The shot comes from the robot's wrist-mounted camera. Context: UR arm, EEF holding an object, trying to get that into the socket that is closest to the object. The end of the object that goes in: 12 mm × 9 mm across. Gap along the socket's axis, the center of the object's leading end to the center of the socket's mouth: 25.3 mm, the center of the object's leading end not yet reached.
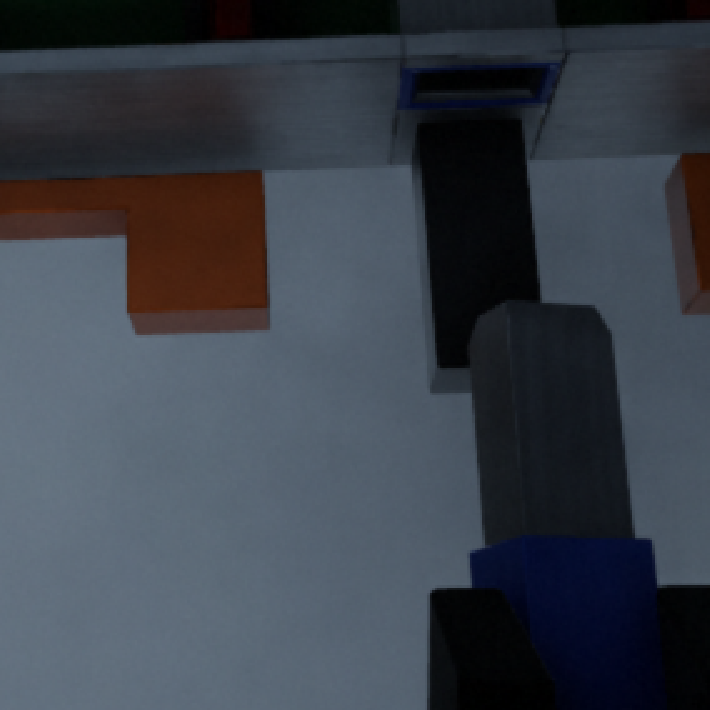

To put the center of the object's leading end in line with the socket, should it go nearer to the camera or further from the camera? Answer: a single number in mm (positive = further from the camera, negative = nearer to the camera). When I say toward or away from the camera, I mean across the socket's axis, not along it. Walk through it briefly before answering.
Leading end at [536, 310], socket at [478, 87]
Gap along the axis ≈ 25.3 mm
Pushed straight in, it lands at [513, 78]
Its miss has a component of 6.0 px nearer to the camera
Scale that way ≈ 3.06 px/mm
Offset = 6.0 / 3.06 = 2.0 mm
Final answer: +2.0

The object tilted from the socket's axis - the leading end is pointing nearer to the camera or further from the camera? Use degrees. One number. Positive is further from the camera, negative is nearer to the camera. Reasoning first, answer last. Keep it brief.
If it were straight, the object would be seen about 77° from end-on
It's seen about 77° from end-on
Its rear end leans 77 - 77 = 0°
Final answer: 0

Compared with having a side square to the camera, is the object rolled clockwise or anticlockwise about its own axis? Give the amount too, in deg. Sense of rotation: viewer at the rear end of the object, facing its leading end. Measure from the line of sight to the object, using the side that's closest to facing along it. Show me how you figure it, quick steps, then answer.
Across its leading end, its midline runs from [488, 307] to [584, 313]
Square to the camera, that would run from [482, 313] to [590, 307]
So it's rolled about 28° clockwise
Final answer: clockwise, 28°

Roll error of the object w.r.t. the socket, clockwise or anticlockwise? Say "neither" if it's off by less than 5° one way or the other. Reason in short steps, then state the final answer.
Across its leading end, its midline runs from [488, 307] to [584, 313]
Matched to the socket, that would run from [482, 311] to [590, 308]
So it's rolled about 21° clockwise
Final answer: clockwise
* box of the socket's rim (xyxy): [415, 68, 543, 104]
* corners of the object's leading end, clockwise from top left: [471, 316], [505, 297], [603, 304], [566, 322]
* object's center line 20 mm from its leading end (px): [556, 512]
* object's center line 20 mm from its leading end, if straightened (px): [556, 512]
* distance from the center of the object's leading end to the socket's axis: 4.4 mm
